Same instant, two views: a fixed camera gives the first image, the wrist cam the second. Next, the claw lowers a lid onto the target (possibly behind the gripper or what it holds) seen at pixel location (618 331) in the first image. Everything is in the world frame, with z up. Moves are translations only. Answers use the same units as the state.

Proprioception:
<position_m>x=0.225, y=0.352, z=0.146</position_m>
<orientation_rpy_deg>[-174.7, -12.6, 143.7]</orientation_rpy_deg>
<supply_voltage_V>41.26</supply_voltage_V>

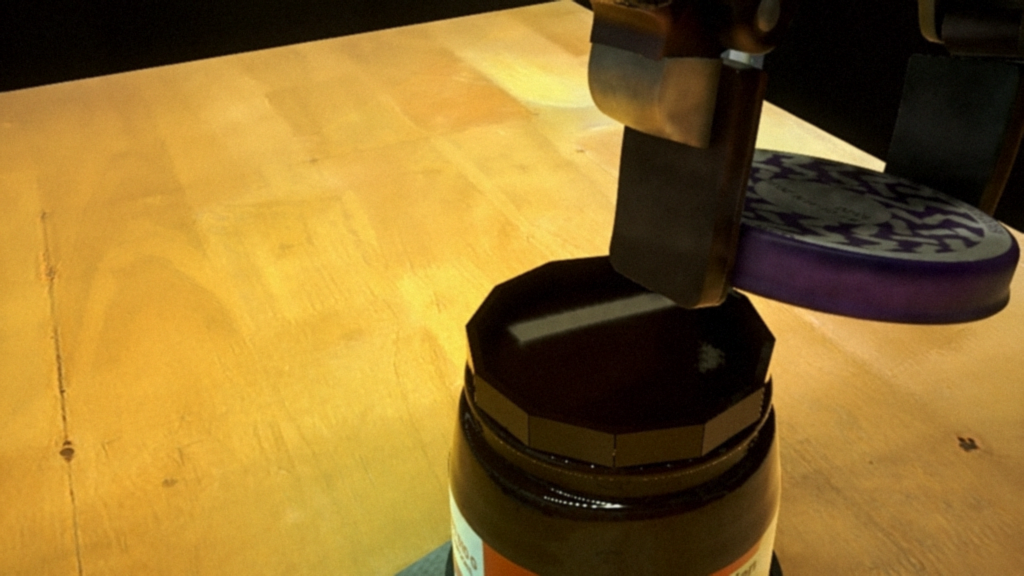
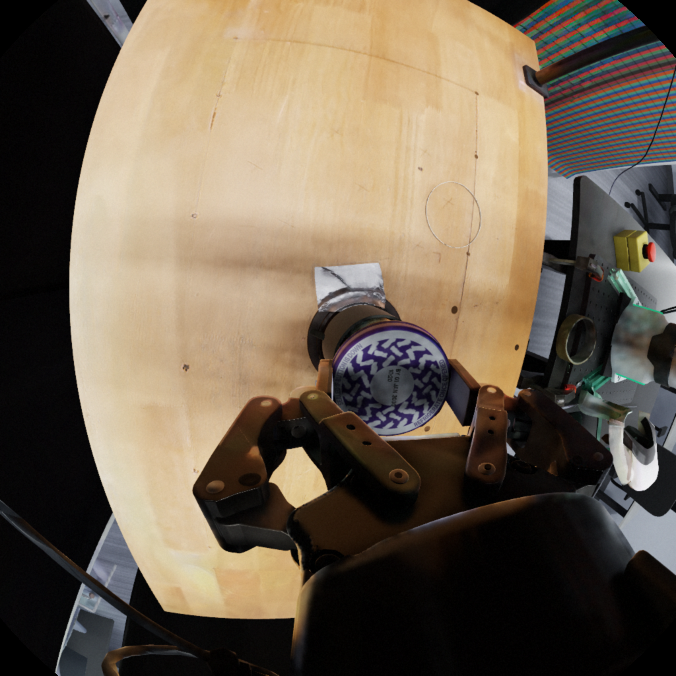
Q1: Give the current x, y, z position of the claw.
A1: x=0.225, y=0.352, z=0.146
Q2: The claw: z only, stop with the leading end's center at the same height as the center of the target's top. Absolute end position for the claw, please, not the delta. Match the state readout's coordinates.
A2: x=0.225, y=0.352, z=0.125
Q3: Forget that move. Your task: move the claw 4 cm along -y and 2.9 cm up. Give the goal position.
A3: x=0.225, y=0.312, z=0.175
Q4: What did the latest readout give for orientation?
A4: [-174.7, -12.6, 143.7]
